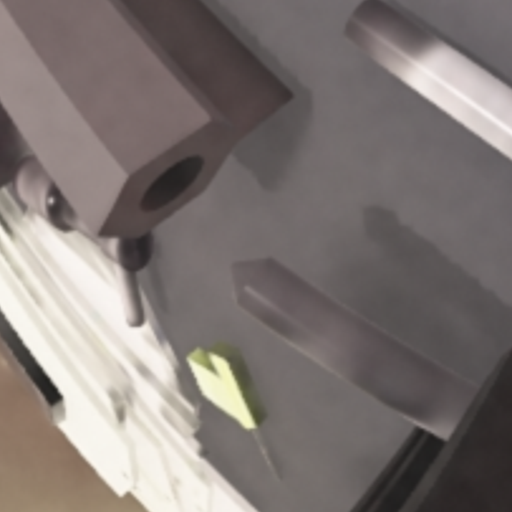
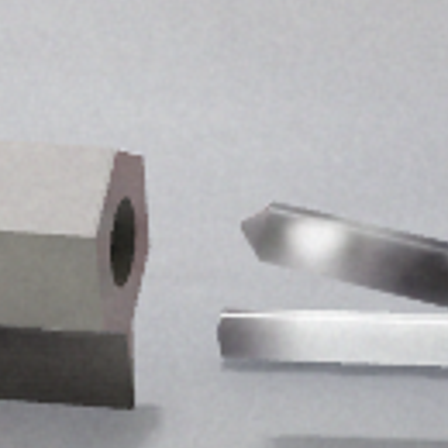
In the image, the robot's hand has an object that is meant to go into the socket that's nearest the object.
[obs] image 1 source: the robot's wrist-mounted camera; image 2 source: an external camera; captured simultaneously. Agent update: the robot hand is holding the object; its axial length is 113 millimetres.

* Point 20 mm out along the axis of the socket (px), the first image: (270, 293)
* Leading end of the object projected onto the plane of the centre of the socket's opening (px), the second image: (128, 217)
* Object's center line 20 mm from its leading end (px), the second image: (398, 262)
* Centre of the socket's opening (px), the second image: (123, 242)
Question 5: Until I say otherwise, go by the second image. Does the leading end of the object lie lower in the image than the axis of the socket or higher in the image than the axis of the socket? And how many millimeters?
Higher, 3.1 mm
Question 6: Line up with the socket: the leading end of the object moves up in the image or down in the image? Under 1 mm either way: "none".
Down
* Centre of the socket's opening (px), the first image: (172, 184)
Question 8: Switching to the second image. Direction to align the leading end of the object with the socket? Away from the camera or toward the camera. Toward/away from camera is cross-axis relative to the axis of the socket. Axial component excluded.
Toward
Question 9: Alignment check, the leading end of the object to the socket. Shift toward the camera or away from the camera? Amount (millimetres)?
Toward, 1.7 mm
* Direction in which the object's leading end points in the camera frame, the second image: [-0.96, -0.23, 0.17]
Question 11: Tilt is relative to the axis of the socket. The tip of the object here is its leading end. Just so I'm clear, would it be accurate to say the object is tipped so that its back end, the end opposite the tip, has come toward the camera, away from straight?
No
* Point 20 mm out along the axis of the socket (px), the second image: (279, 253)
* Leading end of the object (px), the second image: (241, 224)
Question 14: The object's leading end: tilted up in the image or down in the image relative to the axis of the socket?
Up
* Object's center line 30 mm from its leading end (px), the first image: (432, 396)
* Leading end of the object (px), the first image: (231, 265)
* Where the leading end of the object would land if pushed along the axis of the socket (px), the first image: (160, 183)
